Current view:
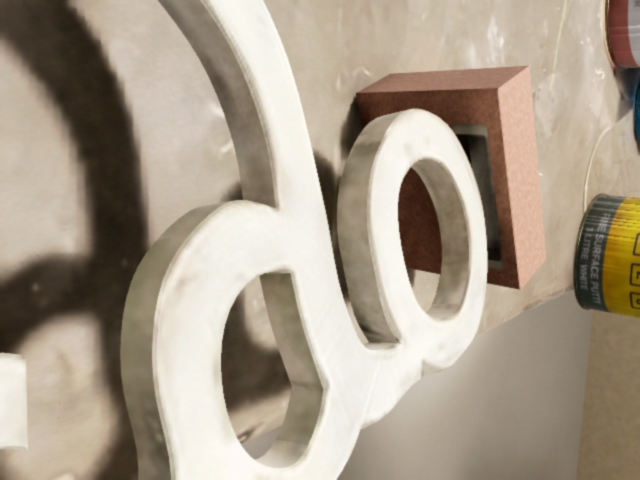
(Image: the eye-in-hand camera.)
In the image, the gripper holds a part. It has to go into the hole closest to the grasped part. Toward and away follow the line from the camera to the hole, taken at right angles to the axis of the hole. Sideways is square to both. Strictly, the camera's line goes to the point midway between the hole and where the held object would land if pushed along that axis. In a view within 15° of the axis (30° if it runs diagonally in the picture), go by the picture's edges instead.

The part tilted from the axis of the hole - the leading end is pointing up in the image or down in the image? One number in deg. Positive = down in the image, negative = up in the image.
0

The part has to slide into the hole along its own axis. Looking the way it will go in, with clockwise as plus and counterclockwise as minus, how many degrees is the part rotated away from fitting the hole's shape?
-10°

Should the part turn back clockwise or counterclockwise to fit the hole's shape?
clockwise

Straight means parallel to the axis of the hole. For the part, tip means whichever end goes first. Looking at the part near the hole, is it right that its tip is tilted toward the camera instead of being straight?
No
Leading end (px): [465, 193]
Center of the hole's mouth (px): [478, 199]
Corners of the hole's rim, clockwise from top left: [454, 134], [485, 134], [501, 261], [472, 257]
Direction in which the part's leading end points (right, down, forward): [0.56, -0.40, 0.72]
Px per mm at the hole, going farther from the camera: 1.8
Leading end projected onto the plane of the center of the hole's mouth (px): [472, 187]
